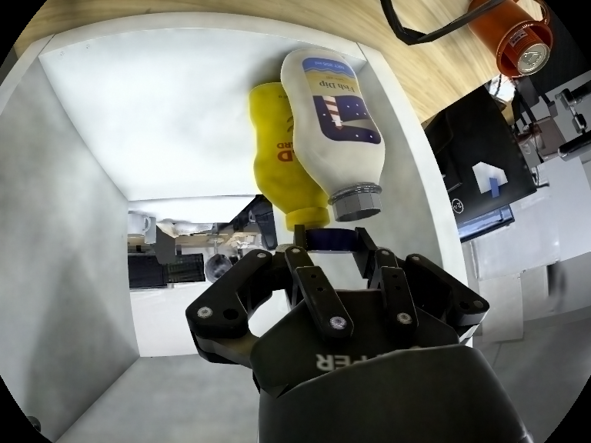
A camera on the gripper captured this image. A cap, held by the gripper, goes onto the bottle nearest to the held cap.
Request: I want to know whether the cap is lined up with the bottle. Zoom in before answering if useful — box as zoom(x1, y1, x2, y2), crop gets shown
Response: zoom(240, 140, 400, 300)
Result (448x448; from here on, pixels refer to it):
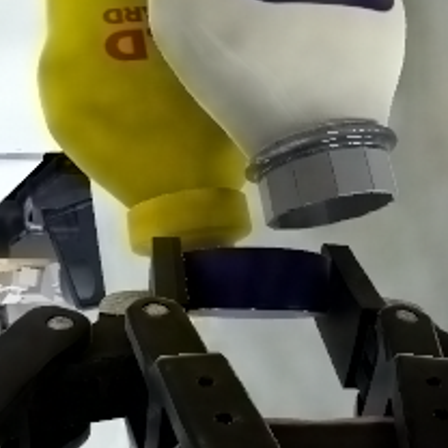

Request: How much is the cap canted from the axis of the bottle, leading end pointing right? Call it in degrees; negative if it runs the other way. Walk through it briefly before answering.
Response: Leading end at (252, 259)
10 mm back along its center line: (251, 298)
If it were straight, that would be at (259, 297)
The difference has a component of 7.8 px left
At about 3.89 px/mm, that's 7.8 / 3.89 = 2.0 mm
Its tail end leans asin(2.0 / 10) = 12° that way, so its leading end points right
Answer: 12
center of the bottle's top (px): (333, 212)
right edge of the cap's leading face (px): (330, 259)
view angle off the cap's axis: 81°
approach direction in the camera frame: [-0.16, -0.96, 0.23]
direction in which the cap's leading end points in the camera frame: [0.04, -0.98, 0.19]
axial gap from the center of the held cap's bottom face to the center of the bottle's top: 6.6 mm
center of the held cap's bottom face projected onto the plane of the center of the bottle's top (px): (247, 234)
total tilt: 12°
